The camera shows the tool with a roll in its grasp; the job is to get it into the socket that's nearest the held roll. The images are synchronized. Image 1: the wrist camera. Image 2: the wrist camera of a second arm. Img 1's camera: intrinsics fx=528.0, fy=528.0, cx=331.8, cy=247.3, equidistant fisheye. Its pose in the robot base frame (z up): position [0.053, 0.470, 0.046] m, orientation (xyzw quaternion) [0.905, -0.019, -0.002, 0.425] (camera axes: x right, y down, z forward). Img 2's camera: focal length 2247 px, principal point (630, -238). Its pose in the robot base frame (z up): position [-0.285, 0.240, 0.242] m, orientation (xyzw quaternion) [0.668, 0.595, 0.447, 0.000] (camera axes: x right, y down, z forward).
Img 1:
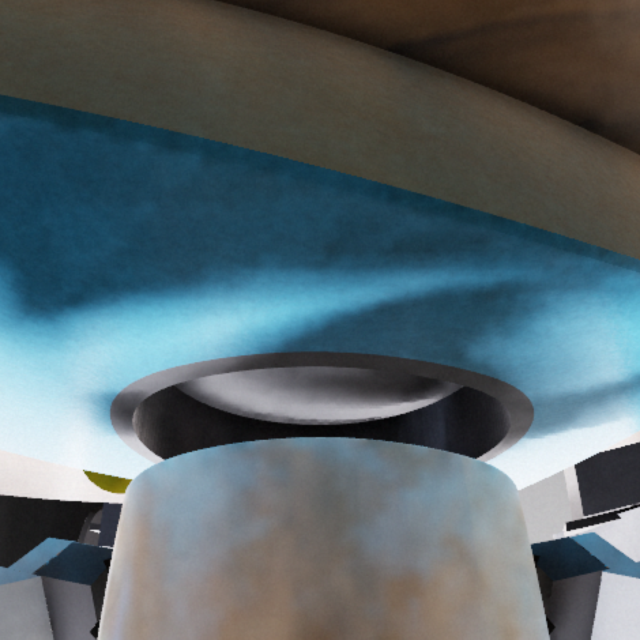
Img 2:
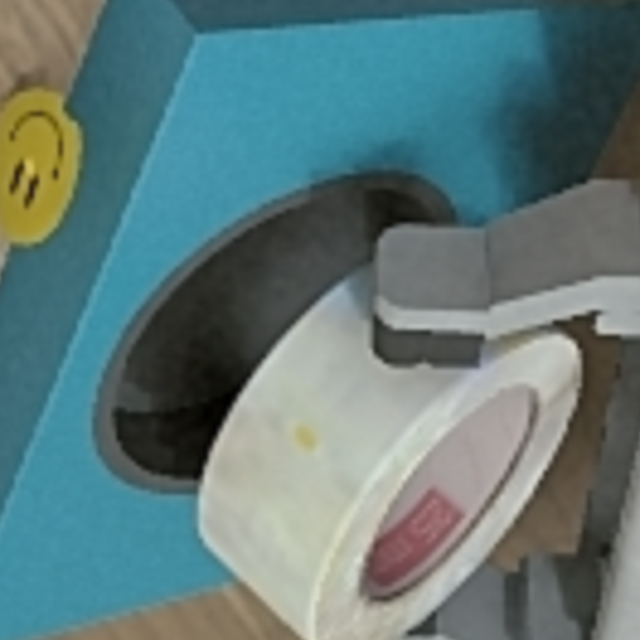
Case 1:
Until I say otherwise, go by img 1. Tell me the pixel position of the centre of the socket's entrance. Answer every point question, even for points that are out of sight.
(321, 449)

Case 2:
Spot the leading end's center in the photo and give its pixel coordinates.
(320, 534)

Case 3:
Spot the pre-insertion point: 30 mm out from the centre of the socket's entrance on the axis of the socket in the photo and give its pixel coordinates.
(322, 611)

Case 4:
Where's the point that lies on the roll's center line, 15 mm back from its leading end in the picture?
(322, 616)

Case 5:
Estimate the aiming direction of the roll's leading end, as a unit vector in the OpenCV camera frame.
[-0.03, -0.61, 0.79]

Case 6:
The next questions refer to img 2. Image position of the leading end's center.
(335, 398)

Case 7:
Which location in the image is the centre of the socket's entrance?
(283, 338)

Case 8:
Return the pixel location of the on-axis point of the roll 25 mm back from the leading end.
(436, 486)

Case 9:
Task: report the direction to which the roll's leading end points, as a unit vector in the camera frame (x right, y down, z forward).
[-0.75, -0.47, 0.45]

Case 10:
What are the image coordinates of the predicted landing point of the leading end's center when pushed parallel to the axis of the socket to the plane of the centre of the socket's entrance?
(289, 335)

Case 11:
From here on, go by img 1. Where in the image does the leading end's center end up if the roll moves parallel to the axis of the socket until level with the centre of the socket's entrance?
(320, 447)

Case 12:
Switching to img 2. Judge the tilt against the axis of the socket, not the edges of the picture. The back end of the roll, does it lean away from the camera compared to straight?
Yes

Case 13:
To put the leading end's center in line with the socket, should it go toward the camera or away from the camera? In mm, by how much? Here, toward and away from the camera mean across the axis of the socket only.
Toward, 0.4 mm

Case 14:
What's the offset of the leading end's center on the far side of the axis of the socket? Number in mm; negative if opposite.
0.4

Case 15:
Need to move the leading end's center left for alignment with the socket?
Yes

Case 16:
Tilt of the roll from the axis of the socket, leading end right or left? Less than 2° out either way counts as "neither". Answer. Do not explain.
Left
